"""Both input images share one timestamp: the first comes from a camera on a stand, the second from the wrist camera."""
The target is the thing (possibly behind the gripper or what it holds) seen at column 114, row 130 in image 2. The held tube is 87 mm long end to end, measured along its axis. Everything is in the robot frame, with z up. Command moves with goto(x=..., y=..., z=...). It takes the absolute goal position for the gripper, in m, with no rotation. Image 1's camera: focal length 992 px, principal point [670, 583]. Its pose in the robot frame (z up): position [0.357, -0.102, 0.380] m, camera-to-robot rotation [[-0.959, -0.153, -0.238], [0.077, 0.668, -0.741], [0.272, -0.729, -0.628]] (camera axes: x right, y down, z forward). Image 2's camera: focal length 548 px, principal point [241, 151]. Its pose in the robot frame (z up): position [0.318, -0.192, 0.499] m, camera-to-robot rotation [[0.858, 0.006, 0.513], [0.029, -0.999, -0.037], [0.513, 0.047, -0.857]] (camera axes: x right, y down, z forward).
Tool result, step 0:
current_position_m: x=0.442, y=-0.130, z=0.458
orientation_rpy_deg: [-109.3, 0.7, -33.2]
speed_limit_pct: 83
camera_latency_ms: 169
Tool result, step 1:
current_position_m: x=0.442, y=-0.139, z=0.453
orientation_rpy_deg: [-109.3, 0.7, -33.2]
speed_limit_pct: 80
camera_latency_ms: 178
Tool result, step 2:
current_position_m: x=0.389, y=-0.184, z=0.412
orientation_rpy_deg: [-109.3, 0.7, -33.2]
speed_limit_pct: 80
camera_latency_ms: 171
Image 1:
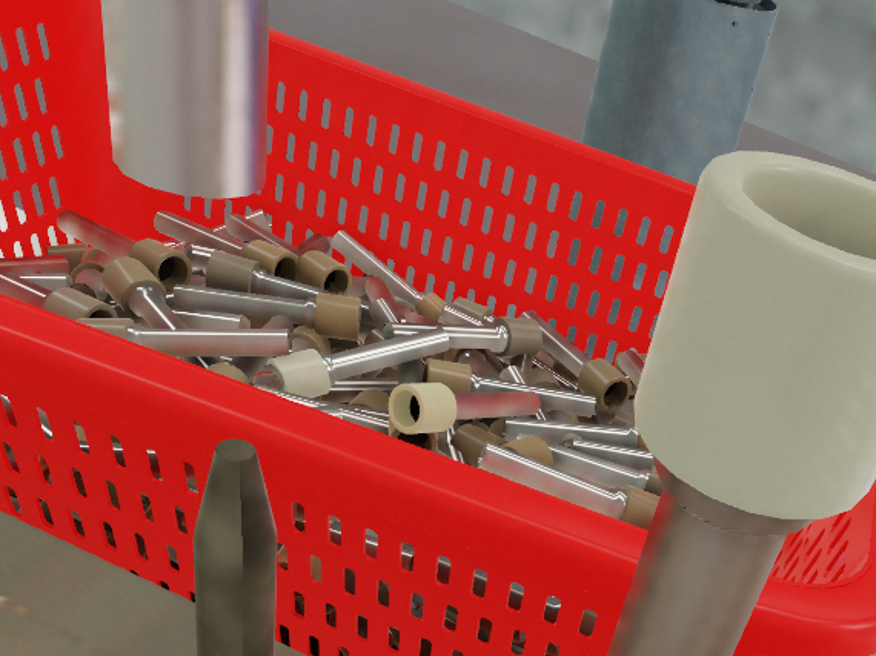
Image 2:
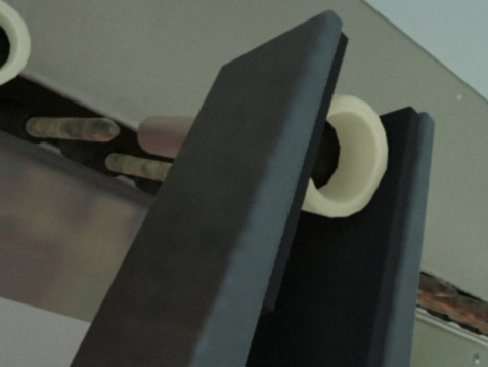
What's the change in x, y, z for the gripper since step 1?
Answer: x=-0.053, y=-0.045, z=-0.041
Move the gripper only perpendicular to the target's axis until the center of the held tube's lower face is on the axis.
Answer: goto(x=0.385, y=-0.183, z=0.412)
